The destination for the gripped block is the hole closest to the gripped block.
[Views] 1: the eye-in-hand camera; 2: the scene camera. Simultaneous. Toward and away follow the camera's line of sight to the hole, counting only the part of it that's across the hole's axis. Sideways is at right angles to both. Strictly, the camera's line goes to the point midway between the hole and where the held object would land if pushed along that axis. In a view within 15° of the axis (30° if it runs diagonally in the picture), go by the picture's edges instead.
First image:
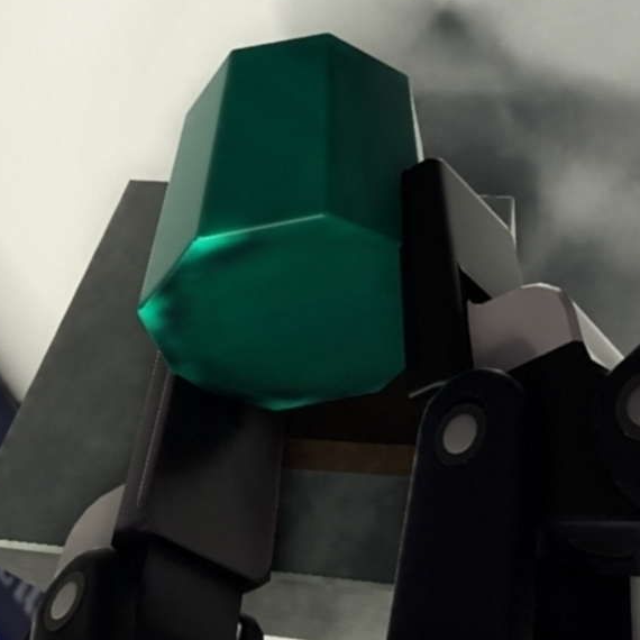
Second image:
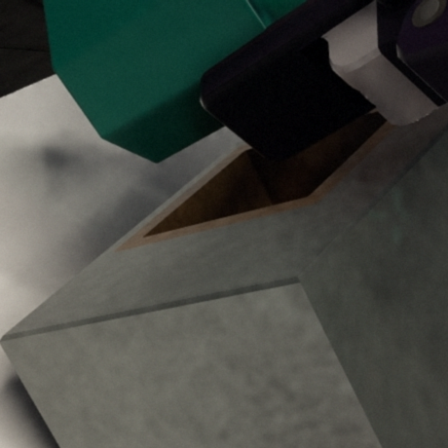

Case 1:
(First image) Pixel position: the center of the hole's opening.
(346, 321)

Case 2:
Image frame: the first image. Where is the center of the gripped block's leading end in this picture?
(329, 292)

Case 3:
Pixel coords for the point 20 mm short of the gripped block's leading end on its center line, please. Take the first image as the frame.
(299, 210)

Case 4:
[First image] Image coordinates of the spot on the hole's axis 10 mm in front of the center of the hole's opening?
(336, 293)

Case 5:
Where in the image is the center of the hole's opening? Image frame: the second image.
(273, 171)

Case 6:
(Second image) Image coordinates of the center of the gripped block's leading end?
(249, 104)

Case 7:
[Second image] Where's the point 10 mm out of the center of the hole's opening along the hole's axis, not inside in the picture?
(250, 124)

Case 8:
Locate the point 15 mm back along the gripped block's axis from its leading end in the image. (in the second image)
(205, 37)

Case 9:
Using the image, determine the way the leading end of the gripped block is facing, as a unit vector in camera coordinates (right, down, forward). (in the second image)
[0.55, 0.80, 0.25]

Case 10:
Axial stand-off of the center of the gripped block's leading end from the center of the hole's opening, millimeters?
14 mm

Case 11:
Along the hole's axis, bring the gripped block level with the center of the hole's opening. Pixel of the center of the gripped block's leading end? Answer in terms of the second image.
(281, 169)

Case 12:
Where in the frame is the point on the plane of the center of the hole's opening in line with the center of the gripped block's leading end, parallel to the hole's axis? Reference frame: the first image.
(343, 332)

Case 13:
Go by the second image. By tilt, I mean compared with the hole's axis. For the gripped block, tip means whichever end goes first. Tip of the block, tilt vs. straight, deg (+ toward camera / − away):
2°

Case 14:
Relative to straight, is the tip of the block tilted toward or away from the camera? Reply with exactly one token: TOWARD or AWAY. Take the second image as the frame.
TOWARD

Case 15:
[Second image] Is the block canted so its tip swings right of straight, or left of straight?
Right

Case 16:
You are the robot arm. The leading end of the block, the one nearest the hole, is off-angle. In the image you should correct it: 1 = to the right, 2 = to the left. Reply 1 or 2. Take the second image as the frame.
2

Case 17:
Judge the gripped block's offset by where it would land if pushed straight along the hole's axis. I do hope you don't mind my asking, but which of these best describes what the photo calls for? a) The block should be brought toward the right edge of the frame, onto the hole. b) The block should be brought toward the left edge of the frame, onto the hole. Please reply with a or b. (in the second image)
b

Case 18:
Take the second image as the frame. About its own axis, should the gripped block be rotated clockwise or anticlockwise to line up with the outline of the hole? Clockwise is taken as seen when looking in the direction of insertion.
Clockwise

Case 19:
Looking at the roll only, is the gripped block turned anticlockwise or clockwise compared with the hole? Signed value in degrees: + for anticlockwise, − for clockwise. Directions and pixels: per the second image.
14

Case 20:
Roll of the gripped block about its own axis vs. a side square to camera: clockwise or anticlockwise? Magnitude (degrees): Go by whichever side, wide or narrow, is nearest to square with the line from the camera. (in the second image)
Clockwise, 27 deg

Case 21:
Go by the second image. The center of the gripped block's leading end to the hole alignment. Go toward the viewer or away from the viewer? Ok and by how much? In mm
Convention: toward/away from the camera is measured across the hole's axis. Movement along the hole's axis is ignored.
Away, 1 mm
